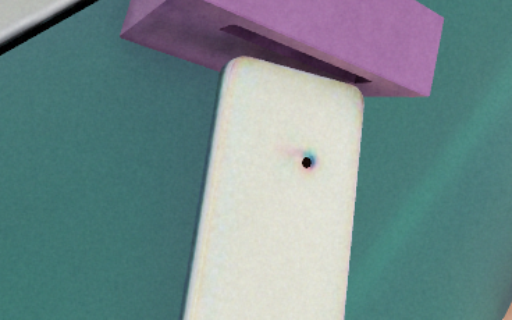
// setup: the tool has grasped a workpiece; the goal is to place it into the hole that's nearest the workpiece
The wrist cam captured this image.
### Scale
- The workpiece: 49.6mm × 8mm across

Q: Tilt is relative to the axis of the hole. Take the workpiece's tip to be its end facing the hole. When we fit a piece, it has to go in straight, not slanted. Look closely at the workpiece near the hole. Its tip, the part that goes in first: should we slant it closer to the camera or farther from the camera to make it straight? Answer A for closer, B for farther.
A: A
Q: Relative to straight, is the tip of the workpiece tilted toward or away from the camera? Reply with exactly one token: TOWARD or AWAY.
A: AWAY
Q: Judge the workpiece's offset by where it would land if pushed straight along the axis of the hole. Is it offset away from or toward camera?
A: Away
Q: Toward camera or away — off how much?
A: 7.6 mm away from the camera.
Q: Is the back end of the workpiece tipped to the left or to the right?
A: right
